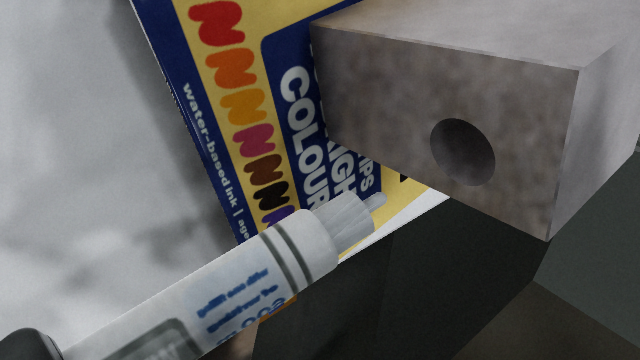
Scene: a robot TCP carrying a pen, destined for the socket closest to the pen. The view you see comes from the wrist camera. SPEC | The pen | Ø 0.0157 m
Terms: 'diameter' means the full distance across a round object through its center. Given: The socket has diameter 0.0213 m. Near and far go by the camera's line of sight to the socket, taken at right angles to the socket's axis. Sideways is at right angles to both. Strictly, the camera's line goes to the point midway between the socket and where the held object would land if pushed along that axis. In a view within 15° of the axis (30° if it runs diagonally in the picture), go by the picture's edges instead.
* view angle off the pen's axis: 67 degrees
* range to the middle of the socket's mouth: 12.1 cm
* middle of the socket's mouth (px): [460, 153]

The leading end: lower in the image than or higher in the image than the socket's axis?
higher

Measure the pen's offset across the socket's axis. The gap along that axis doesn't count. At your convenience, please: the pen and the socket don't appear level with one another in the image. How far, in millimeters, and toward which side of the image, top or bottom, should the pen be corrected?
Toward the bottom, 2.5 mm

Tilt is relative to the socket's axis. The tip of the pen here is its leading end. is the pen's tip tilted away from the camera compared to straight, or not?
no
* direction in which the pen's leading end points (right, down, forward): [0.83, -0.48, 0.28]

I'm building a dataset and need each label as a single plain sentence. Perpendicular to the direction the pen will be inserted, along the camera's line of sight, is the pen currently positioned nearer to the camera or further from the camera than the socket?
It is positioned nearer to the camera.

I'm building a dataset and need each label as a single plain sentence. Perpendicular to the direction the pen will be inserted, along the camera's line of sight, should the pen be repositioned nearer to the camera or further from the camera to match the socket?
It should be repositioned further from the camera.
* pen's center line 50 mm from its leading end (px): [198, 313]
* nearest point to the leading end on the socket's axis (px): [386, 207]
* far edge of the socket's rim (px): [439, 167]
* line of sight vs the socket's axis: 47 degrees
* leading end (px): [385, 195]
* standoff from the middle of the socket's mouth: 30.0 mm
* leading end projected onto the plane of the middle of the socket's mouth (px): [461, 141]
